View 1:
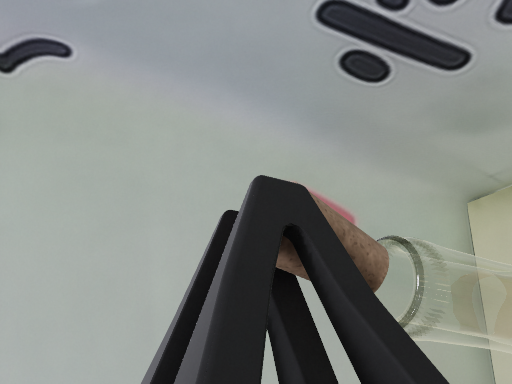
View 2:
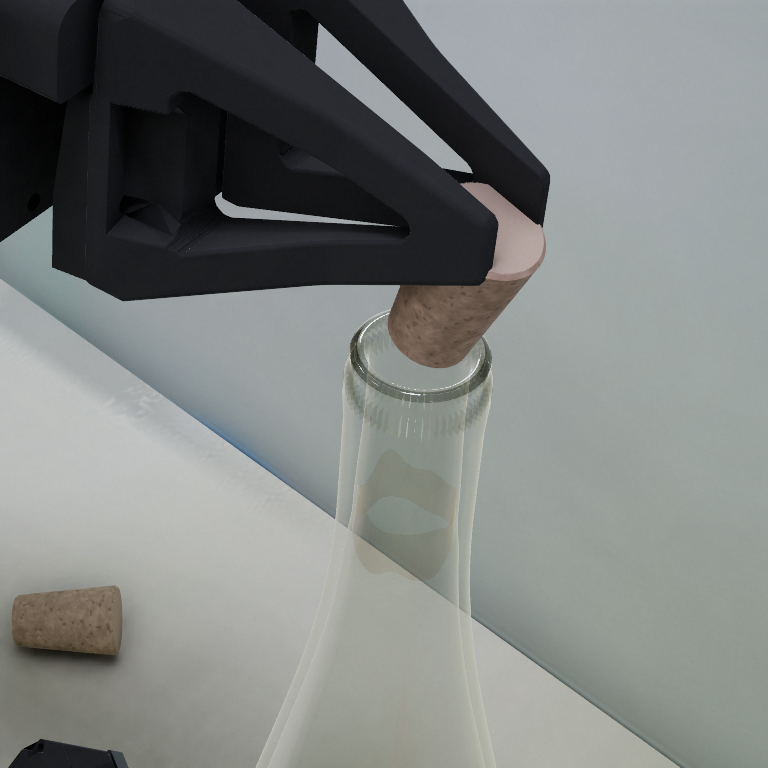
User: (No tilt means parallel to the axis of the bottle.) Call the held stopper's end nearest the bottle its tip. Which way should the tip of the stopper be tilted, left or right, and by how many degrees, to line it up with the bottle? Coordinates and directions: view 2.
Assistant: Right, 16.6 degrees
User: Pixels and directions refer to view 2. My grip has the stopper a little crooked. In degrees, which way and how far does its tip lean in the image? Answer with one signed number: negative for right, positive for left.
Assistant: 16.6°
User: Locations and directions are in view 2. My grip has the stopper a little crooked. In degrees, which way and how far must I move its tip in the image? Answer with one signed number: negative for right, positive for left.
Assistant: -16.6°
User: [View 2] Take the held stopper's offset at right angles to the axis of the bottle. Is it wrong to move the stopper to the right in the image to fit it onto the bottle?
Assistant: Yes
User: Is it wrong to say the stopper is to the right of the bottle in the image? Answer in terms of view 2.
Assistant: No
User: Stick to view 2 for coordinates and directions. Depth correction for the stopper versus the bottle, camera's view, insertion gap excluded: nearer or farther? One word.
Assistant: farther
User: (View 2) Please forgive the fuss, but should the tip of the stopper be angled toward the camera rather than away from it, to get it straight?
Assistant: Yes
